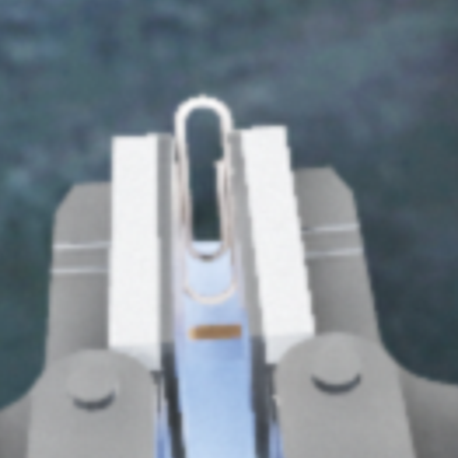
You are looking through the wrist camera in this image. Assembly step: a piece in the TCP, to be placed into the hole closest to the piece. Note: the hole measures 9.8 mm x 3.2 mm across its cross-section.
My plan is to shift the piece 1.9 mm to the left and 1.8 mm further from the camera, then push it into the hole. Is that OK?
No. That move goes the wrong way. Move the piece 1.9 mm to the right and 1.8 mm further from the camera. Then slide it straight in.
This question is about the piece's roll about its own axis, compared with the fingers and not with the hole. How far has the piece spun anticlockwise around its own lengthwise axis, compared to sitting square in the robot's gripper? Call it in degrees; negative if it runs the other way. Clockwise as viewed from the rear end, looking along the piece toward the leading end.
-0.2
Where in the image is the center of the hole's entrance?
[228, 331]
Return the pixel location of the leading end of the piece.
[212, 304]
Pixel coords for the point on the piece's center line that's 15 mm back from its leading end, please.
[204, 198]
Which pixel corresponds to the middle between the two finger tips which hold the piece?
[206, 229]
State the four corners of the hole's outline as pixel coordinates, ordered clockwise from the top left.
[189, 326], [266, 322], [267, 336], [190, 340]
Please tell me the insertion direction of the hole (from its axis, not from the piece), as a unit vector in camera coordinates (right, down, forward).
[0.04, 0.86, 0.51]
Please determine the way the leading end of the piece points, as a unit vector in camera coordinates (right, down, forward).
[0.06, 0.87, 0.50]
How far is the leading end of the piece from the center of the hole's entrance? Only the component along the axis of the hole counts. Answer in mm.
5.3 mm
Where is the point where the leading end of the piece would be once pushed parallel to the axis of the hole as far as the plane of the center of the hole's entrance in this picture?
[214, 339]
